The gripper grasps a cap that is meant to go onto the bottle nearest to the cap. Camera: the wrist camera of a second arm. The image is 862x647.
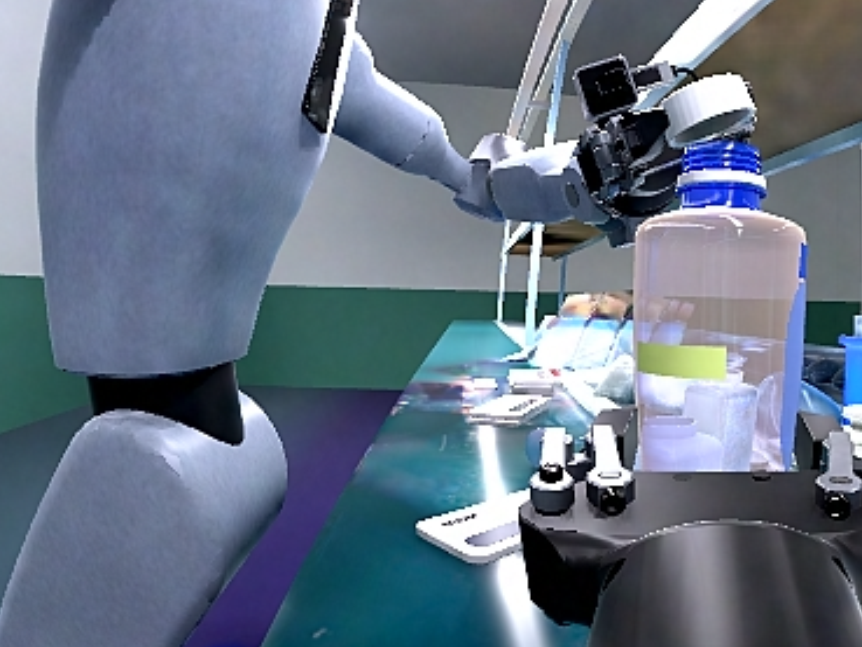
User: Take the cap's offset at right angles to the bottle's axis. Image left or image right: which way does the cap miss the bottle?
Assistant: Image left
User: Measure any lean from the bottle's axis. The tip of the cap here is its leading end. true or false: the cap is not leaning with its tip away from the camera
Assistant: false
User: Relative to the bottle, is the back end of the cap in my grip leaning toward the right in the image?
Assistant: No
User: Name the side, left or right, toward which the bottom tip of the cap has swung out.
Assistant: right
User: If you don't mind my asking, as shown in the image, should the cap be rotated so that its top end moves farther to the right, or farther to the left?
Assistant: Its top end should move 24° farther to the right.
